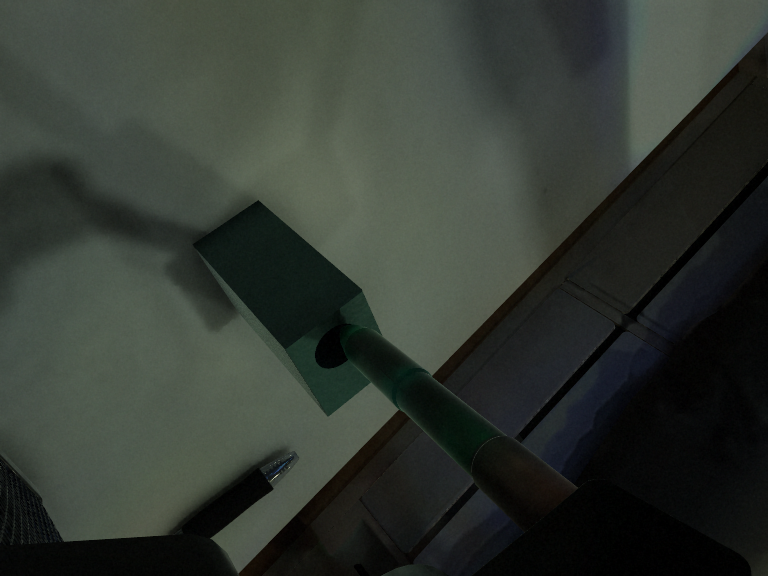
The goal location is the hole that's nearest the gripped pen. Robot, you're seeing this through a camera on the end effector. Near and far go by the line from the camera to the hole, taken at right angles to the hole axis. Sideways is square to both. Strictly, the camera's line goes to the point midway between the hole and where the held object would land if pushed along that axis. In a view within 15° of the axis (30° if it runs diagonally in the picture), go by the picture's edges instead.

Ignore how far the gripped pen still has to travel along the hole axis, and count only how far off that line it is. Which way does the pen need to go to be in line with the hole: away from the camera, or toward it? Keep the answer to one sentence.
It needs to go away from the camera.

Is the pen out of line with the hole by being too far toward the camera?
Yes

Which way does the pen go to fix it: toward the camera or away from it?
Away from the camera, 4.2 mm.

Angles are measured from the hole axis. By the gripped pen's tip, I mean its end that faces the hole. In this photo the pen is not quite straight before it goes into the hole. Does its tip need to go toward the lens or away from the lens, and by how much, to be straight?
Toward the lens, 22°

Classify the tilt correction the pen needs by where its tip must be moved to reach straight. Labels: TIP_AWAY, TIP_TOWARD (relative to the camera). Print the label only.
TIP_TOWARD

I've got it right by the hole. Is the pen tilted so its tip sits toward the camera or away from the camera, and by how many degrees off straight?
Tip away from the camera, 22°

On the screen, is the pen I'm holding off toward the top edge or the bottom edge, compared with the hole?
top

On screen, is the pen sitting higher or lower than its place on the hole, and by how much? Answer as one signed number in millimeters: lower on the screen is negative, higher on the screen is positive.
+4.3 mm
